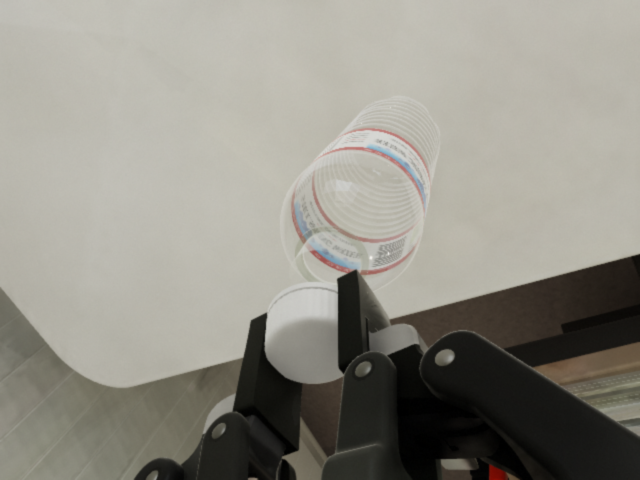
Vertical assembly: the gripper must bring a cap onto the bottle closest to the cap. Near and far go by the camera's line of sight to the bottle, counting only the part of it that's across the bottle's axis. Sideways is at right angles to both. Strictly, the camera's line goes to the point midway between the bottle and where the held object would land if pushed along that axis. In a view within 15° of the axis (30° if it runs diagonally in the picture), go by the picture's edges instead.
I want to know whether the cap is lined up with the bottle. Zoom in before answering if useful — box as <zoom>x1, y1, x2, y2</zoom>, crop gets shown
<zoom>200, 200, 430, 430</zoom>
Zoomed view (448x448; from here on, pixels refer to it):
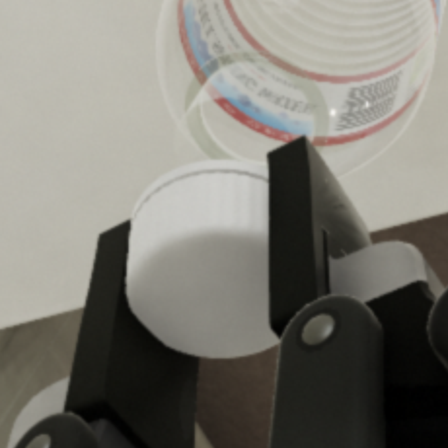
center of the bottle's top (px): [254, 119]
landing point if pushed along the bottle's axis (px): [279, 109]
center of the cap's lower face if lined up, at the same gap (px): [190, 238]
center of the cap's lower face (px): [220, 228]
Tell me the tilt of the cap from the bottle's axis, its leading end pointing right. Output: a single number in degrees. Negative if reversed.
-18
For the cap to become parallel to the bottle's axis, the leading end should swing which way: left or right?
right
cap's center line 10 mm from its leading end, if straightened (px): [200, 268]
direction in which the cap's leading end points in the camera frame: [-0.02, -0.55, 0.83]
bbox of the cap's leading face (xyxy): [131, 159, 308, 290]
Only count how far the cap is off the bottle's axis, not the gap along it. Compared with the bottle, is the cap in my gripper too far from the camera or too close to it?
It's too close to the camera.
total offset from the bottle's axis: 5.9 mm
